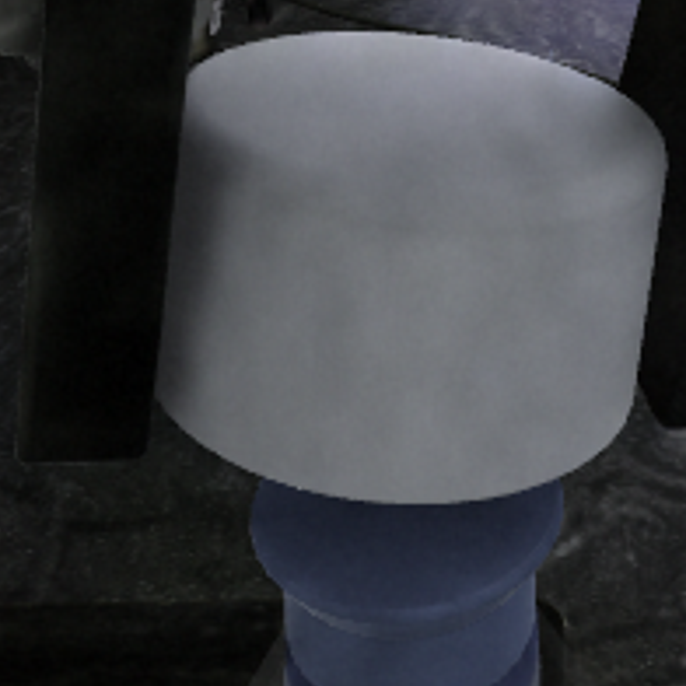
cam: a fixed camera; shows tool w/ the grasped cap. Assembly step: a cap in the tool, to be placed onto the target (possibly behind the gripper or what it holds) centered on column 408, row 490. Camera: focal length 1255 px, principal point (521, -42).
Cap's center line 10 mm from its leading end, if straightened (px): (391, 214)
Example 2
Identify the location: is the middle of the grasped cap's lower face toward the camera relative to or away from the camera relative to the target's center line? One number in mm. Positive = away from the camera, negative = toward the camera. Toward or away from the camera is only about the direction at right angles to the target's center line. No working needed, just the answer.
+2
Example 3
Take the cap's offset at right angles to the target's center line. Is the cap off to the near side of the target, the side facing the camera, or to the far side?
far
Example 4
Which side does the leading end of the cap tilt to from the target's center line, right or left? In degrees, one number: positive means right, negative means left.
-7
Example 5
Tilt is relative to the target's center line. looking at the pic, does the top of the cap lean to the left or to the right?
right
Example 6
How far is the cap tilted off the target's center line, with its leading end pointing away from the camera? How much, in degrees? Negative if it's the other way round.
-2
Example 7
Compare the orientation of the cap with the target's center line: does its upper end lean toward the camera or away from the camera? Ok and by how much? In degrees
2° away
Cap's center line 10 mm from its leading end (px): (411, 211)
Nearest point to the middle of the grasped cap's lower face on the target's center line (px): (406, 370)
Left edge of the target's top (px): (248, 500)
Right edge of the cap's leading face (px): (629, 367)
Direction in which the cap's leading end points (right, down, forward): [-0.13, 0.97, 0.20]
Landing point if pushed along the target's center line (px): (396, 469)
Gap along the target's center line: 9 mm
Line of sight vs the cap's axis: 60°
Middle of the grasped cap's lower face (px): (394, 352)
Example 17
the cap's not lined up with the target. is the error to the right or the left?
to the left
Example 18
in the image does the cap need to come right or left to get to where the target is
right
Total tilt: 8°
